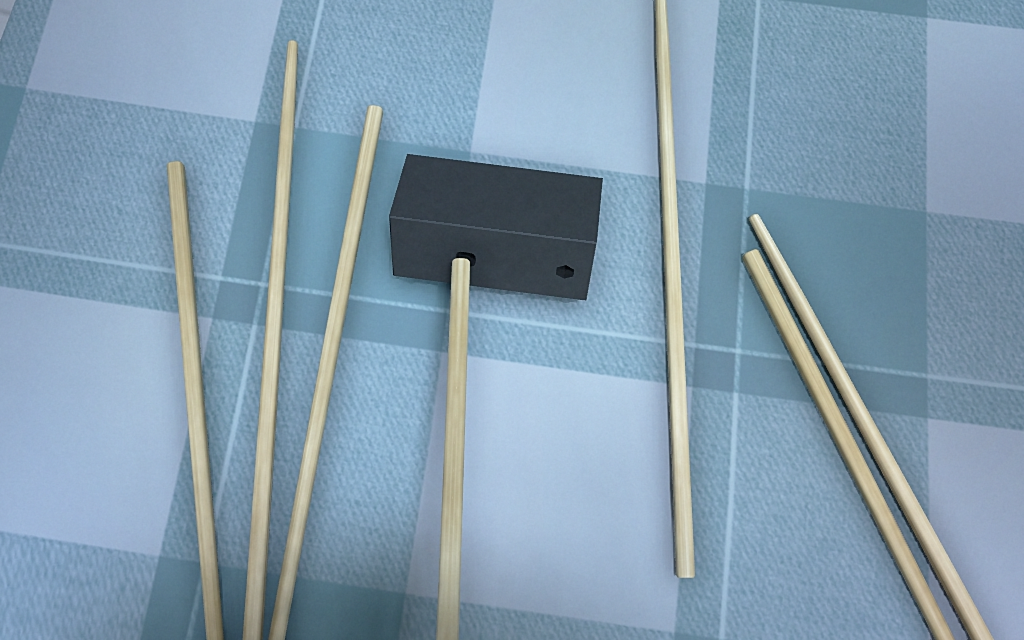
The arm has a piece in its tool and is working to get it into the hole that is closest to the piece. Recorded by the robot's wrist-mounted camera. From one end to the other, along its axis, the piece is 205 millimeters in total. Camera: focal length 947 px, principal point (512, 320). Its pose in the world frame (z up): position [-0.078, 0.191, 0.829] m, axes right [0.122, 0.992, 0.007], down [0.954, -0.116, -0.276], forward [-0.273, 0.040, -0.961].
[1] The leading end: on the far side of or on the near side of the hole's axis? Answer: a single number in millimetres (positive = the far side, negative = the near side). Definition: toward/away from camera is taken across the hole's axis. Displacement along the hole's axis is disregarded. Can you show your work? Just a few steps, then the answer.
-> Leading end at (461, 263), hole at (465, 259)
Gap along the axis ≈ 7.6 mm
Pushed straight in, it lands at (465, 244)
Its miss has a component of 14.3 px to the near side
Scale that way ≈ 2.29 px/mm
Offset = 14.3 / 2.29 = 6.2 mm
=> -6.2
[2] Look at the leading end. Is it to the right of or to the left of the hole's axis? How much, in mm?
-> 1.1 mm left
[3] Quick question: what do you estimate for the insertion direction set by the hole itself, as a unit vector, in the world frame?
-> [-0.89, 0.24, -0.39]
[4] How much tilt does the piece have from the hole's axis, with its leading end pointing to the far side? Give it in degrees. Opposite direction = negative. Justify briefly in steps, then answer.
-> If it were straight, the piece would be seen about 48° from end-on
It's seen about 47° from end-on
Its rear end leans 48 - 47 = 1° to the near side, so its leading end points to the far side
=> 1
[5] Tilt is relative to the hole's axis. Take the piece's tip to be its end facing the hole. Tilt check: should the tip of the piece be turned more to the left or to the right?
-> right
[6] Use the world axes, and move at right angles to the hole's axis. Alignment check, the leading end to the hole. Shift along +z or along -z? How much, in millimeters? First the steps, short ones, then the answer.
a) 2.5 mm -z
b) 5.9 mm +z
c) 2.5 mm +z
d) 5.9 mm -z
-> Move right ≈ 1.1 mm, along [0.30, 0.95, -0.11]
Move to the far side ≈ 6.3 mm, along [0.34, -0.22, -0.91]
z: 1.1 × -0.11 + 6.3 × -0.91 = -5.9 mm
=> d
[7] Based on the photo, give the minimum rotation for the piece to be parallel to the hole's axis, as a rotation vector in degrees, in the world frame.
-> [3, 0, -7]
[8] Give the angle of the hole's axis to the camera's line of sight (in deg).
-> 48
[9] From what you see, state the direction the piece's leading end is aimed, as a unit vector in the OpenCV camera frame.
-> [-0.01, -0.77, 0.63]
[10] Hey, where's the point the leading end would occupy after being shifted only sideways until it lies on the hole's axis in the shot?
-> (461, 278)
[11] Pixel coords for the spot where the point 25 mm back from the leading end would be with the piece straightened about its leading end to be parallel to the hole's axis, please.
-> (446, 330)
